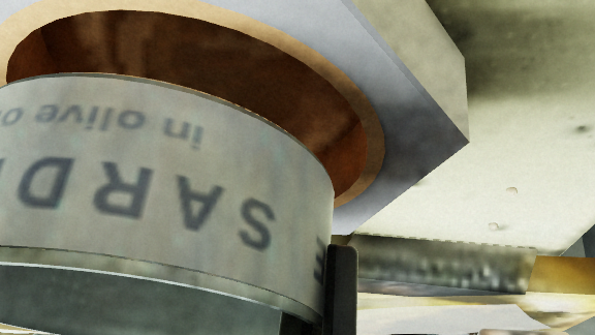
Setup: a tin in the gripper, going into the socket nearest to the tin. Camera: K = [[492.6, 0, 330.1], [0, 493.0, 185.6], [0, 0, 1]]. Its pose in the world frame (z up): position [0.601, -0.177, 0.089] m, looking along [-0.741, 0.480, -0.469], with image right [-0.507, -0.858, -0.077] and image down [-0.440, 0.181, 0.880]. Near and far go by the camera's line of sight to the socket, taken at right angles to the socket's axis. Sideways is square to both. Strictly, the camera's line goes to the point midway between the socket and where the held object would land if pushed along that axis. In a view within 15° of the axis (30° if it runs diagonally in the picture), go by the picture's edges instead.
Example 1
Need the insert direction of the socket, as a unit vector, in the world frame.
[0.00, 0.00, -1.00]
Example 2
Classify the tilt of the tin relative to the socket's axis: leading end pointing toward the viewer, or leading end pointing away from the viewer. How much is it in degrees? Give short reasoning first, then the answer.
Leading end at (169, 177)
30 mm back along its center line: (139, 299)
If it were straight, that would be at (137, 298)
The difference has a component of 0.9 px away from the viewer
At about 1.04 px/mm, that's 0.9 / 1.04 = 0.9 mm
Its back end leans asin(0.9 / 30) = 2° that way, so its leading end points toward the viewer
Final answer: 2° toward
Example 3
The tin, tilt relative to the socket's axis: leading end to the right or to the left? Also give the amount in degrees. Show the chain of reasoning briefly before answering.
Leading end at (169, 177)
30 mm back along its center line: (139, 299)
If it were straight, that would be at (137, 298)
The difference has a component of 2.9 px to the right
At about 4.85 px/mm, that's 2.9 / 4.85 = 0.6 mm
Its back end leans asin(0.6 / 30) = 1° that way, so its leading end points to the left
Final answer: 1° left
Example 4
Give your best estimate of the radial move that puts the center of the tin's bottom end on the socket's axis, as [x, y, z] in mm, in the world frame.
[-0.2, -7.3, 0.0]
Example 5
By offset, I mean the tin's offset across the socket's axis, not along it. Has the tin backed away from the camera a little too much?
Yes
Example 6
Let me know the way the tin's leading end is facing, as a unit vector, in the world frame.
[0.03, -0.01, -1.00]
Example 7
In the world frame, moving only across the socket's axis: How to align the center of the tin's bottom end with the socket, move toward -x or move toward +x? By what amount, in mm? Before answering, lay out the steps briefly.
Move to the right ≈ 4.7 mm, along [-0.79, -0.62, 0.00]
Move away from the viewer ≈ -5.6 mm, along [-0.62, 0.79, 0.00]
x: 4.7 × -0.79 + -5.6 × -0.62 = -0.2 mm
Final answer: 0.2 mm -x
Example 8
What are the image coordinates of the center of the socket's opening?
(198, 144)
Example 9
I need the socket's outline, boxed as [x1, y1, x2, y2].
[6, 11, 366, 216]
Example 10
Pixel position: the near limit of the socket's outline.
(232, 28)
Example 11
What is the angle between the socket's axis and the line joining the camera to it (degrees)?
60
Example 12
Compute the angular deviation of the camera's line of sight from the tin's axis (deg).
66
